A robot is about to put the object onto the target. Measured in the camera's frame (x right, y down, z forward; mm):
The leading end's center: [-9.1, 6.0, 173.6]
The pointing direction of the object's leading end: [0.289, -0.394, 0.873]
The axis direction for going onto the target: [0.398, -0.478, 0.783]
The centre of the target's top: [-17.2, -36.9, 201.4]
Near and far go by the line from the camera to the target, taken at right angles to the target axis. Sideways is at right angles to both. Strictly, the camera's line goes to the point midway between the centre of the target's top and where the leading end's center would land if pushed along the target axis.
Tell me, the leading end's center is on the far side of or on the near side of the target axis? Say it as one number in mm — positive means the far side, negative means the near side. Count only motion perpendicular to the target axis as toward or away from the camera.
-1.4

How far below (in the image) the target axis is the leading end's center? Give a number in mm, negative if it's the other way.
33.9

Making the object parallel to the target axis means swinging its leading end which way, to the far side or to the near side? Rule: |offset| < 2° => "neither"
Near side
